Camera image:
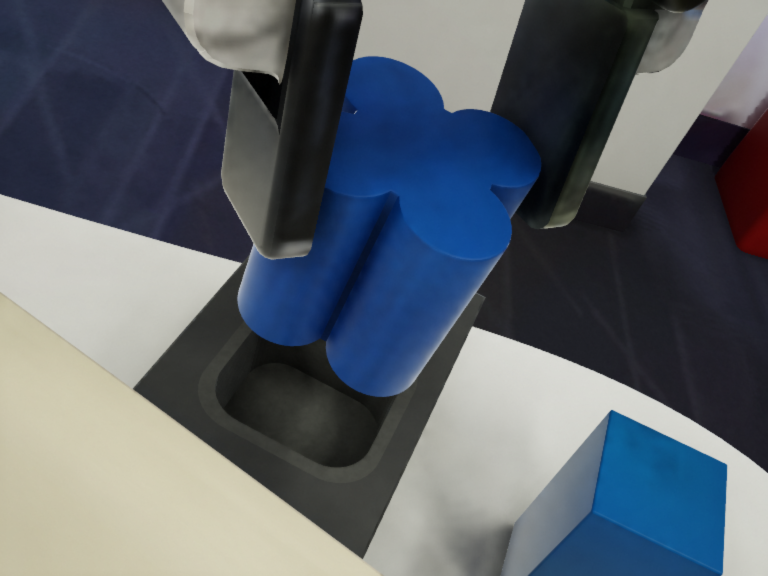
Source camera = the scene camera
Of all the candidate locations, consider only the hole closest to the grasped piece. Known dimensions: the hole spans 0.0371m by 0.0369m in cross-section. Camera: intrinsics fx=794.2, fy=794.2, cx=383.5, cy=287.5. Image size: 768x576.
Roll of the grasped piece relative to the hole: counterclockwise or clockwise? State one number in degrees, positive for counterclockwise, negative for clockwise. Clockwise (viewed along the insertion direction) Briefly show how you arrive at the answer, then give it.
Across its bottom, its midline runs from (266, 251) to (432, 344)
Matched to the hole, that would run from (267, 250) to (431, 345)
So it's rolled about 1° counterclockwise
Final answer: 1
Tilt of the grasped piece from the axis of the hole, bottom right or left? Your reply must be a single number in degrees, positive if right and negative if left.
-4
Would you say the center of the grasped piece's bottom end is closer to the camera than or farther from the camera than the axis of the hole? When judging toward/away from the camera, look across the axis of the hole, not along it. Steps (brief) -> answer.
Bottom at (349, 297), hole at (313, 380)
Gap along the axis ≈ 36.7 mm
Pushed straight in, it lands at (309, 406)
Its miss has a component of 26.0 px closer to the camera
Scale that way ≈ 3.63 px/mm
Offset = 26.0 / 3.63 = 7.2 mm
Final answer: Closer
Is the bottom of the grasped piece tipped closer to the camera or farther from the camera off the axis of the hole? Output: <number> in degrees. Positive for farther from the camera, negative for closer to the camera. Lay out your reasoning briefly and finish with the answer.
If it were straight, the grasped piece would be seen about 44° from end-on
It's seen about 40° from end-on
Its rear end leans 44 - 40 = 4° closer to the camera, so its bottom points farther from the camera
Final answer: 4
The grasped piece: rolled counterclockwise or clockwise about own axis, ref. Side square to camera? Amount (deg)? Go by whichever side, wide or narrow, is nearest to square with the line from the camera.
4° clockwise
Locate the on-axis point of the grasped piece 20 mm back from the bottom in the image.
(382, 229)
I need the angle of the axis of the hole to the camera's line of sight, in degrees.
38
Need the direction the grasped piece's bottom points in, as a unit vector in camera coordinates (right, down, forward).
[-0.32, 0.59, 0.74]
